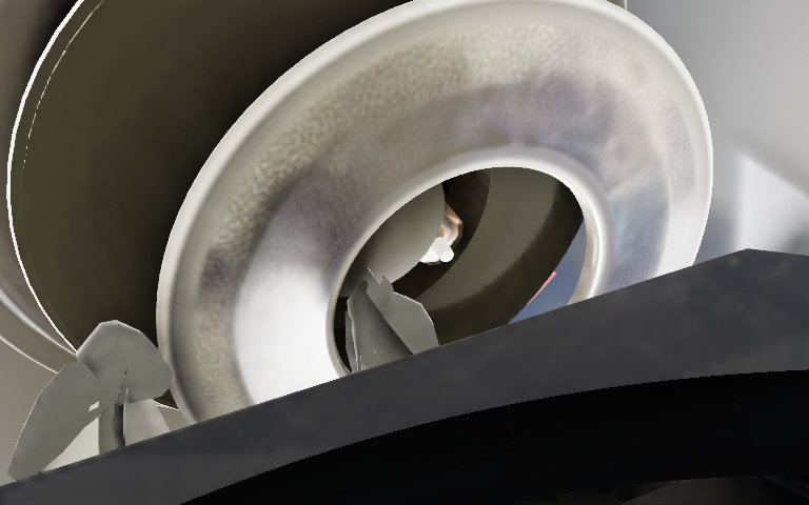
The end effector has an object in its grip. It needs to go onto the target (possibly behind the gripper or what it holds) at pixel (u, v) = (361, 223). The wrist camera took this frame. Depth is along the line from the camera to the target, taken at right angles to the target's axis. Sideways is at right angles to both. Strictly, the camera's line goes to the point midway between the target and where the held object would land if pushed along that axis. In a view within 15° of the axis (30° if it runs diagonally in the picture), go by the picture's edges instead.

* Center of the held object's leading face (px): (464, 287)

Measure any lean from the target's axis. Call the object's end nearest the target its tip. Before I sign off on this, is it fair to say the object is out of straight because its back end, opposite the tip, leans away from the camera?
No
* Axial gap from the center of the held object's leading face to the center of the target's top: 9 mm
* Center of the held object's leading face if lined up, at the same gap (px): (374, 245)
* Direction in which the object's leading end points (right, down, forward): [-0.38, -0.52, 0.76]

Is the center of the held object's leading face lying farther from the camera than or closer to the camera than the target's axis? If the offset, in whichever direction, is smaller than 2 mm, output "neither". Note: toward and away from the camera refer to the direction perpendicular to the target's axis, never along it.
Farther

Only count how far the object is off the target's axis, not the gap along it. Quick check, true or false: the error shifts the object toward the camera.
False

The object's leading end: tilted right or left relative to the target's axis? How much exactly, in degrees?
1 degree left
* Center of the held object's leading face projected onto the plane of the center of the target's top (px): (449, 266)
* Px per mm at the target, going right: 4.6

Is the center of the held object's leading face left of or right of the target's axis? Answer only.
Right
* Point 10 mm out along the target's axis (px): (376, 249)
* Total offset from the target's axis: 28 mm
